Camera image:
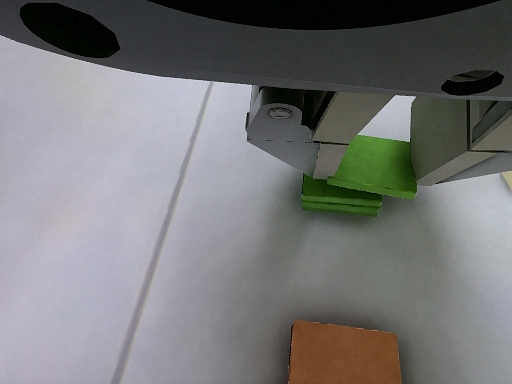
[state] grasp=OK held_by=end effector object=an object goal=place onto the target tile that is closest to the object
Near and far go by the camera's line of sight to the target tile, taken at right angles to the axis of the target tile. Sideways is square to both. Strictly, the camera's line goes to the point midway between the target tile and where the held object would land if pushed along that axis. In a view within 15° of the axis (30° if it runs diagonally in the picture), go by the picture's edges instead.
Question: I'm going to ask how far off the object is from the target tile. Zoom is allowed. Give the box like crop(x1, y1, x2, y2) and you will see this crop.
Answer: crop(230, 10, 470, 250)
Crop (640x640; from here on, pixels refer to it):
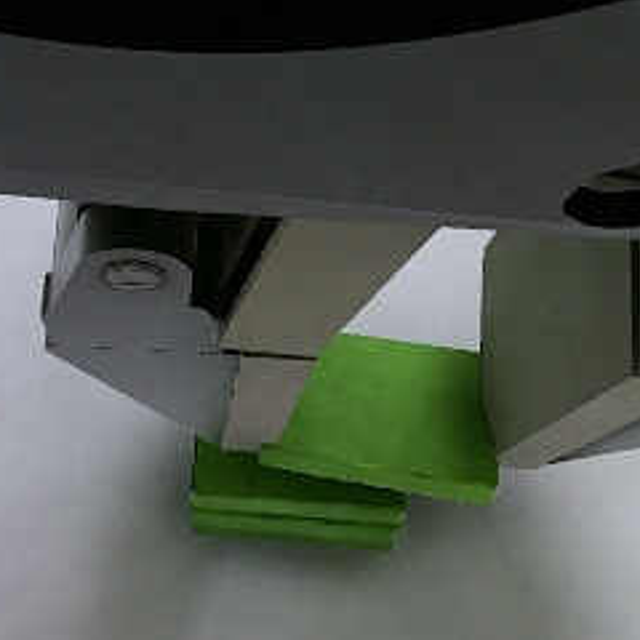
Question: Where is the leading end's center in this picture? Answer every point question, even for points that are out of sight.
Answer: [379, 416]
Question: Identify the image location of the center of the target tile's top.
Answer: [297, 424]
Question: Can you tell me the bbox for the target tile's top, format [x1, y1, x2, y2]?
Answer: [189, 351, 409, 512]
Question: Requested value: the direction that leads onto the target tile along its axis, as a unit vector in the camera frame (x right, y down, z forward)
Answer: [0.05, 0.64, 0.77]
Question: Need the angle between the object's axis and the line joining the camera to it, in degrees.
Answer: 52
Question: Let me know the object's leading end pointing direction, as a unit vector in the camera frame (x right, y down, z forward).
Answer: [0.04, 0.72, 0.69]
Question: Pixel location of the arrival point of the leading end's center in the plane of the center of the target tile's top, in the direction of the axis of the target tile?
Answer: [371, 442]
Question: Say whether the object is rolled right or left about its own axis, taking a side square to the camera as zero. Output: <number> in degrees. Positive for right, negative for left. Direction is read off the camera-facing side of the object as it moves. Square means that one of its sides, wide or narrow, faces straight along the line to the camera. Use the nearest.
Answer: 4
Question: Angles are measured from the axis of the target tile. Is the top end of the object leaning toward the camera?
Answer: No
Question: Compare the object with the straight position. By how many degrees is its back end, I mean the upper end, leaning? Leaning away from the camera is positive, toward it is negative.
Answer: +6°
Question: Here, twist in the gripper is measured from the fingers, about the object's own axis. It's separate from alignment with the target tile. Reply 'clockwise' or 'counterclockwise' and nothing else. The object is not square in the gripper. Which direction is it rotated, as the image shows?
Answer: clockwise
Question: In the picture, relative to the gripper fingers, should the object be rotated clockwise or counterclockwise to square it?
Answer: It should be rotated counterclockwise.
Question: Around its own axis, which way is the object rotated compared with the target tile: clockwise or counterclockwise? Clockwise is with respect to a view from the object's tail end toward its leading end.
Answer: Clockwise
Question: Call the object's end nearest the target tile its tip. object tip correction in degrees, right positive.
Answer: -2
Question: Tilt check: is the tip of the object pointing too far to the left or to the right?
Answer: right
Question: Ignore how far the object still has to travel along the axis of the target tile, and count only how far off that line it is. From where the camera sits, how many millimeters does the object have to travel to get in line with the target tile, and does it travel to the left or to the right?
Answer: 9.5 mm, to the left
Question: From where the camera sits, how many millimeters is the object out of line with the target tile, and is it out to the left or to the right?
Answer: 9.5 mm, to the right
